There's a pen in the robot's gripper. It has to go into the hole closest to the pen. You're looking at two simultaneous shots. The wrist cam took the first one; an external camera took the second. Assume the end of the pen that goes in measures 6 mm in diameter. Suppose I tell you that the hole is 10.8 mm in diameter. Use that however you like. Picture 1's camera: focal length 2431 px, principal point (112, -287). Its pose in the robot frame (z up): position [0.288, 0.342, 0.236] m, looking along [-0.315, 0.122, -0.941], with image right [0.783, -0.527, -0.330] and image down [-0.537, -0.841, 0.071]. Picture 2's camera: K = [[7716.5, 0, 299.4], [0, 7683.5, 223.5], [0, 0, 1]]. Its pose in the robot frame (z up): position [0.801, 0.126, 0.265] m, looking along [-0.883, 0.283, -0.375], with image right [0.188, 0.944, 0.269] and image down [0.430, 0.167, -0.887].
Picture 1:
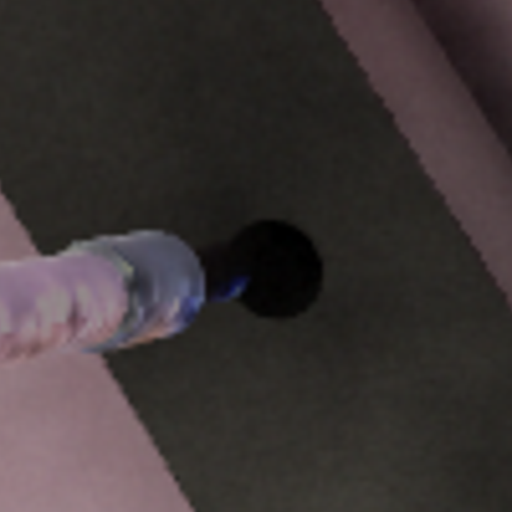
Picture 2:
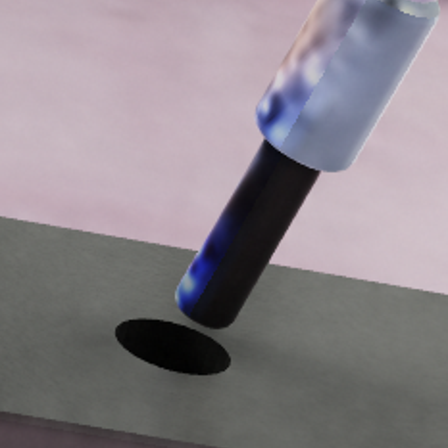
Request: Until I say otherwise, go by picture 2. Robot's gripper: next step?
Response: Swing the pen's tail end 13 degrees left, pivoting on its leading end. Shift the pen 4.4 mm to the near side. Then guide it straight in.
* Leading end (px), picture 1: (226, 269)
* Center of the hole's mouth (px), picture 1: (273, 269)
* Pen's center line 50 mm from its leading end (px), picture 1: (30, 309)
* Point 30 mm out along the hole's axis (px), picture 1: (188, 360)
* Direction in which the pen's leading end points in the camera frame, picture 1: [0.39, 0.14, 0.91]
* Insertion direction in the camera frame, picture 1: [0.33, -0.07, 0.94]
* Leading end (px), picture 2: (199, 315)
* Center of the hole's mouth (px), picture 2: (172, 346)
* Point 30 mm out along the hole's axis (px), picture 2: (261, 50)
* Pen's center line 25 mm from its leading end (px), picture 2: (329, 92)
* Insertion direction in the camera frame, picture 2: [-0.27, 0.89, 0.37]
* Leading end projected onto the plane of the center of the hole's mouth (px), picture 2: (193, 333)
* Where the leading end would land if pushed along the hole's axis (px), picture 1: (231, 264)
